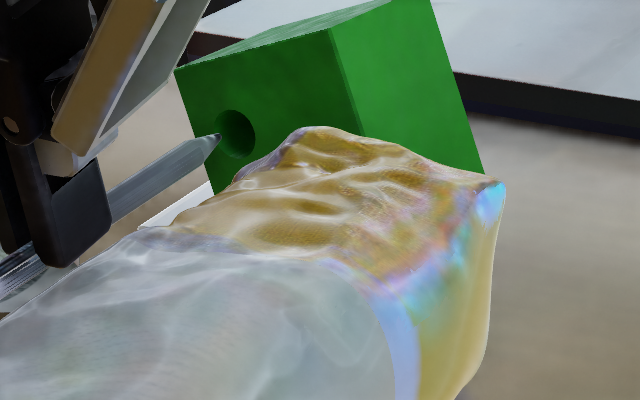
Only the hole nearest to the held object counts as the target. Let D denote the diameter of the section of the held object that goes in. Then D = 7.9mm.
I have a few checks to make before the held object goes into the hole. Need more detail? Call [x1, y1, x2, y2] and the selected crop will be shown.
[130, 50, 270, 190]
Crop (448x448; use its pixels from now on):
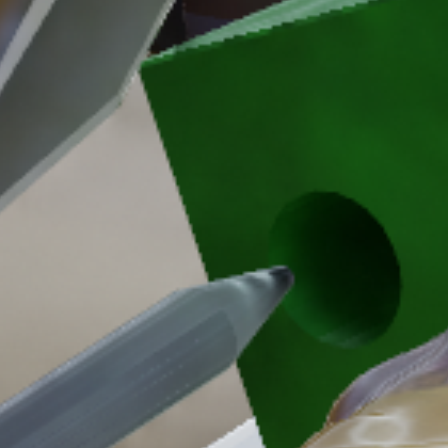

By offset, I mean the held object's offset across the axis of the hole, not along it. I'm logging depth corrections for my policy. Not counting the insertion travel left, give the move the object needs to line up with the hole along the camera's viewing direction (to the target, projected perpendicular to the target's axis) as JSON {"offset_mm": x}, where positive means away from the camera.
{"offset_mm": 1.1}

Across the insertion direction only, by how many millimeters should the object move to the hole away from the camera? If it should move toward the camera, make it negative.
+1.1 mm

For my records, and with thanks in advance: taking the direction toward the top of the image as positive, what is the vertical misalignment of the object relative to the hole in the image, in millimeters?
+1.2 mm

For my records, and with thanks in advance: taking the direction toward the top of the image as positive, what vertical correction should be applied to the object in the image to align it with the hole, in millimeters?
-1.2 mm

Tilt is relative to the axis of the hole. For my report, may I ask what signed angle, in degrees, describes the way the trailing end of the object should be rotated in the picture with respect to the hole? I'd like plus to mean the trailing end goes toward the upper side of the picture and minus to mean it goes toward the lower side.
+6°

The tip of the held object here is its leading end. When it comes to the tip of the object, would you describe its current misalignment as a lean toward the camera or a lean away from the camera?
Toward

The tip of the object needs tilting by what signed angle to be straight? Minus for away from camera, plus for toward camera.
-3°

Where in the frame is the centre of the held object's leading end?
(284, 276)

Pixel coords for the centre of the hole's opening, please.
(334, 269)

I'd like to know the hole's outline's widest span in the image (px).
165 px

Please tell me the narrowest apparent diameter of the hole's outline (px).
126 px

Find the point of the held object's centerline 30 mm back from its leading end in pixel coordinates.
(63, 423)

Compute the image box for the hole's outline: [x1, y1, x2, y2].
[267, 190, 401, 348]

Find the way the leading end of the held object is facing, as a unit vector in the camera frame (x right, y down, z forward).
[0.55, -0.41, 0.73]

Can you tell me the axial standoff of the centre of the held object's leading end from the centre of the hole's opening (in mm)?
7.3 mm

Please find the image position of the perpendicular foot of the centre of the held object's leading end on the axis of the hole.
(281, 294)

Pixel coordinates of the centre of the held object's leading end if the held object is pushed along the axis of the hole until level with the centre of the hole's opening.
(336, 251)
